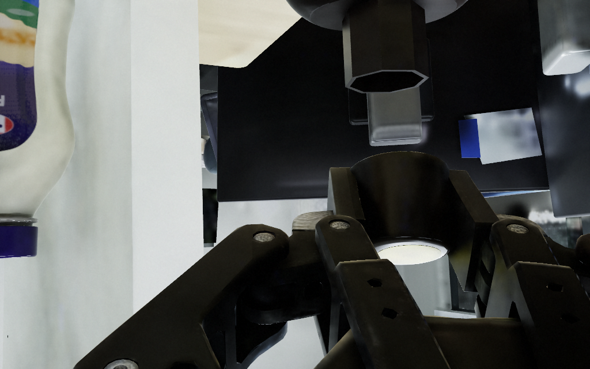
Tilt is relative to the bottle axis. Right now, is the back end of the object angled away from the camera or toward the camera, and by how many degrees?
Toward the camera, 19 degrees
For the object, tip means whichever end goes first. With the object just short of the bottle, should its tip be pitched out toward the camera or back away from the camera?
Out toward the camera
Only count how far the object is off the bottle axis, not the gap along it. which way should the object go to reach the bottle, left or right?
left
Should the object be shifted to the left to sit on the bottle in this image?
Yes
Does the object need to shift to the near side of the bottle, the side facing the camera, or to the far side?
near
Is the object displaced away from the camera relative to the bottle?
Yes
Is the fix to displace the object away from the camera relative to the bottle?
No
